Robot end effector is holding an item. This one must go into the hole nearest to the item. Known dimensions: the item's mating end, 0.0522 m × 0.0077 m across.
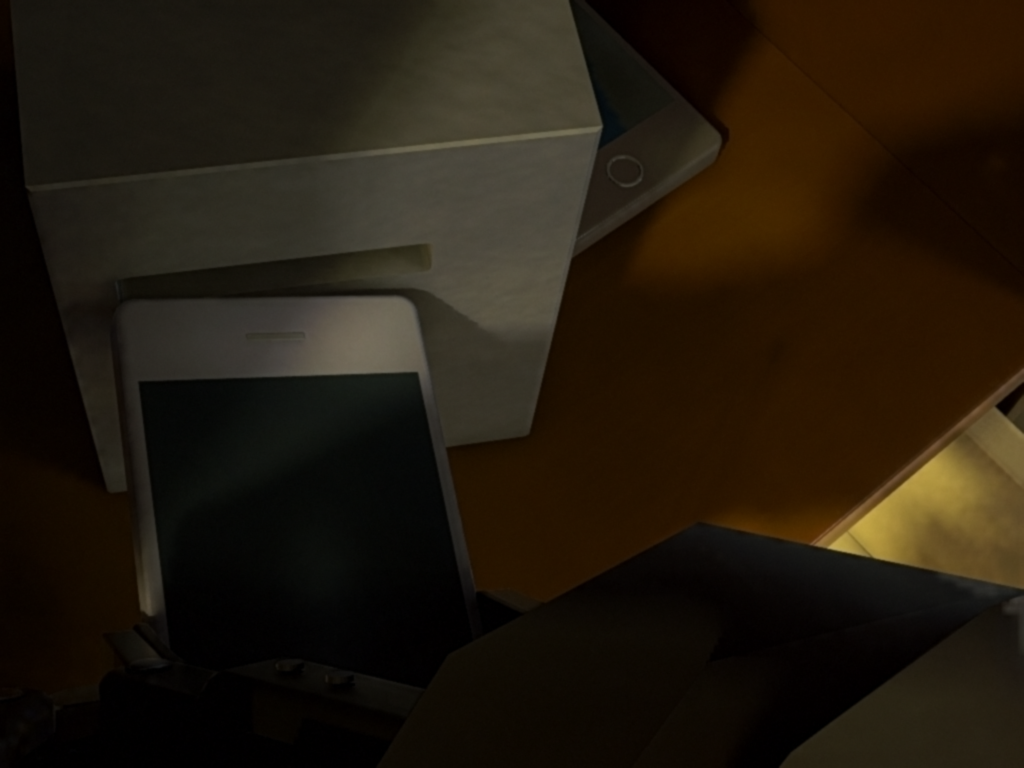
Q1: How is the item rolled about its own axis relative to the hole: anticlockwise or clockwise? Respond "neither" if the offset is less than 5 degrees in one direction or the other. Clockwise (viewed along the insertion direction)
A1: clockwise
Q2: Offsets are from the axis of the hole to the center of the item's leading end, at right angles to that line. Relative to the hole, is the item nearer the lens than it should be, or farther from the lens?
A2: Farther
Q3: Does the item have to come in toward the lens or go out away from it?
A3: in
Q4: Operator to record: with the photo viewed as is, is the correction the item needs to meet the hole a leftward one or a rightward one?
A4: Rightward
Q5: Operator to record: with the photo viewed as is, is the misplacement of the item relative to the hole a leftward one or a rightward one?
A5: Leftward
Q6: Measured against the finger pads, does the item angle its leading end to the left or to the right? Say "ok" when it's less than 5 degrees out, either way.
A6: ok
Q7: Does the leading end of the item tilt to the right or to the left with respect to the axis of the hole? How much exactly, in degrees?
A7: 1 degree left
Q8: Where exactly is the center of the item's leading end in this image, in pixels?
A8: (265, 305)
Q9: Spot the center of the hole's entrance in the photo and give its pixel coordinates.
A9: (277, 274)
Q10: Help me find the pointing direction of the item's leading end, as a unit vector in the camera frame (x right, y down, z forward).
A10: [-0.21, -0.87, 0.45]
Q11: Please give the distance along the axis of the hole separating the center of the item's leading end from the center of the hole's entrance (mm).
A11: 3
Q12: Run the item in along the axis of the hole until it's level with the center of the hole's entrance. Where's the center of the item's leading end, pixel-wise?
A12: (263, 287)
